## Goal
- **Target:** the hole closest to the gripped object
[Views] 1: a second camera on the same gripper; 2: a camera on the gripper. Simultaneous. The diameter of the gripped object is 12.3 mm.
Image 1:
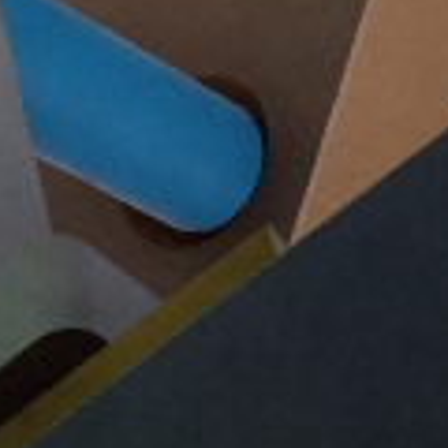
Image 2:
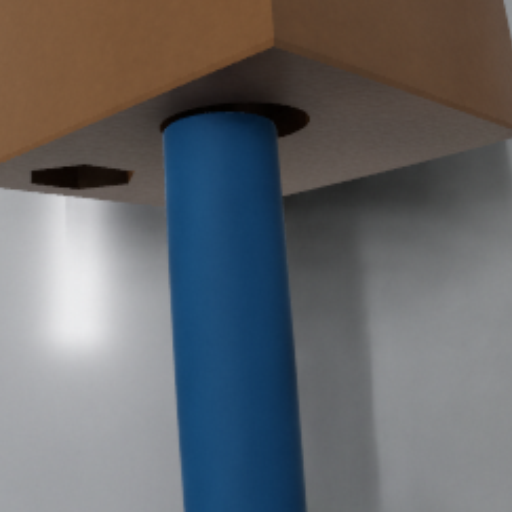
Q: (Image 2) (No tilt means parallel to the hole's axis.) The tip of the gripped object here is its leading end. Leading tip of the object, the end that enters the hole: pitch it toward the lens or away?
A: Toward the lens
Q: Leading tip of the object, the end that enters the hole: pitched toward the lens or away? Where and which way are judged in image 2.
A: Away
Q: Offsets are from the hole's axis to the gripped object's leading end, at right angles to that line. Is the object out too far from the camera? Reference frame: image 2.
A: No
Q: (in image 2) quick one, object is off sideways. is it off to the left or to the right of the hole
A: to the left
